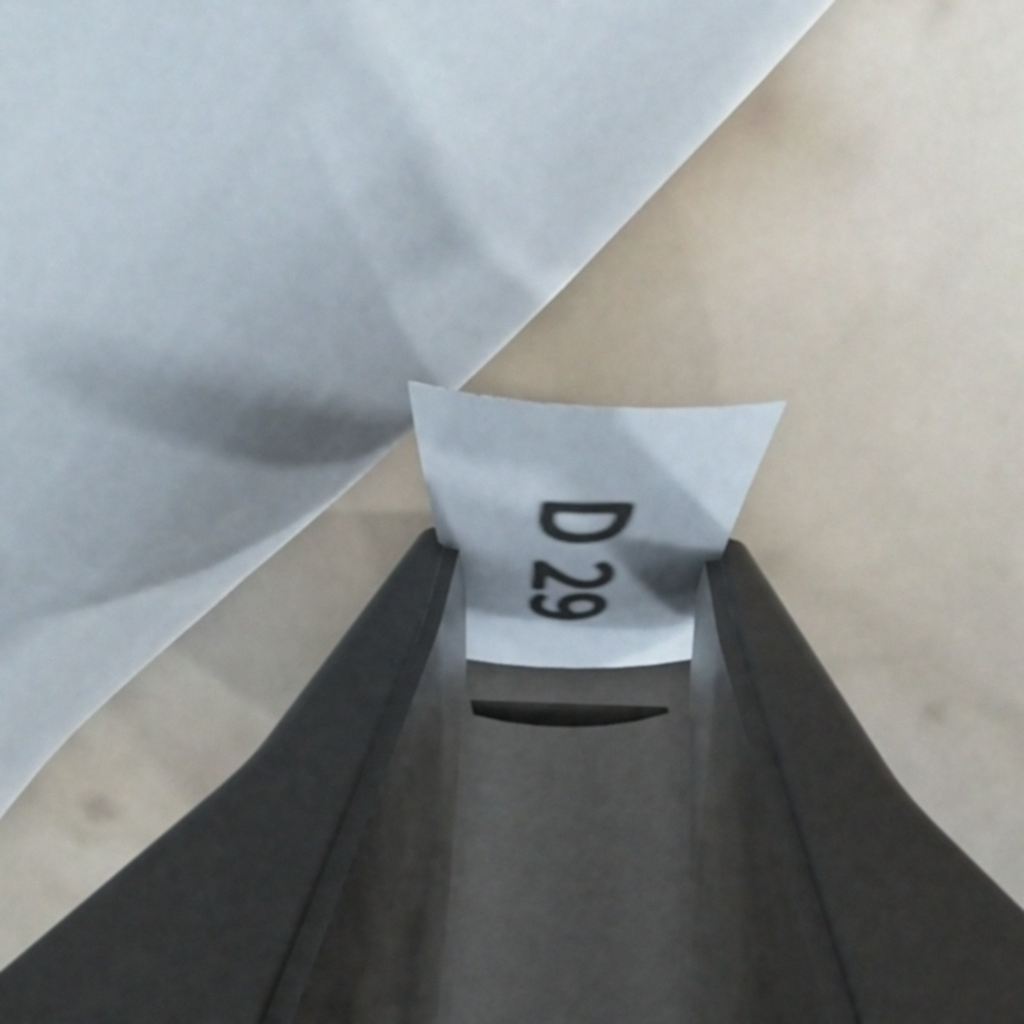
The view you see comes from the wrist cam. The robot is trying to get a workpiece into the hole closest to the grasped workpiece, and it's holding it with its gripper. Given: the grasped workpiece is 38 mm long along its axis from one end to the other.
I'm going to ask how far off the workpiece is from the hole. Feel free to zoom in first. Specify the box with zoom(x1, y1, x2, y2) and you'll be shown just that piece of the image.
zoom(330, 260, 950, 880)
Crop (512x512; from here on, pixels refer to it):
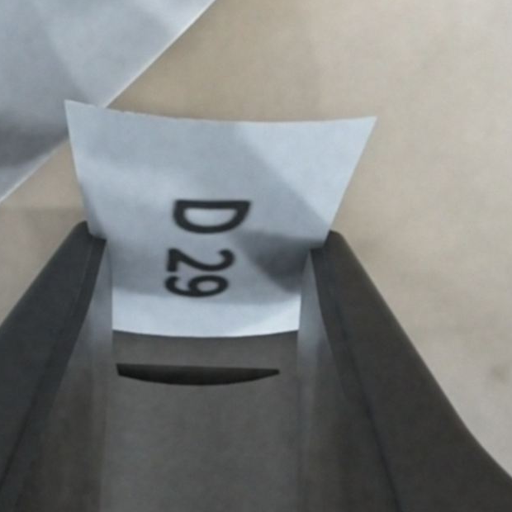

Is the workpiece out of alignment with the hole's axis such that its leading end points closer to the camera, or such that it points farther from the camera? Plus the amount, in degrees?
farther, 1°

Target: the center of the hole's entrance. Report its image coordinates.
(196, 375)

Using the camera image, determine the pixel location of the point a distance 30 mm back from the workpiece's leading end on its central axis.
(218, 177)

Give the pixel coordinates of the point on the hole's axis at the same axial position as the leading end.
(187, 297)

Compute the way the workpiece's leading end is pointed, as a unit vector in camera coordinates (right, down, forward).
[0.01, 0.47, 0.88]

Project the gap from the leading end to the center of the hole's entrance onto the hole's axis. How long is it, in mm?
22.8 mm

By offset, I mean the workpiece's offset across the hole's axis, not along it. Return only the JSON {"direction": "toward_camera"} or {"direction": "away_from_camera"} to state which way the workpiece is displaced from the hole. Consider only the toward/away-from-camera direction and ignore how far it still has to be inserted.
{"direction": "toward_camera"}

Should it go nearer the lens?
No

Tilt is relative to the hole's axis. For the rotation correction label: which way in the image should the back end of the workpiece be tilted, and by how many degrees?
Left, 4°

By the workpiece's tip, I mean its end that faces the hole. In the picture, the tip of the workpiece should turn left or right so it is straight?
right

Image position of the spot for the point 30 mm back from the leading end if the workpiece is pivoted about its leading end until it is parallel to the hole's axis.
(185, 172)

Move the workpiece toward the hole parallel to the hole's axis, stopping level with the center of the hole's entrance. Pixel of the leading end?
(208, 407)

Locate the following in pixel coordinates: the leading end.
(201, 333)
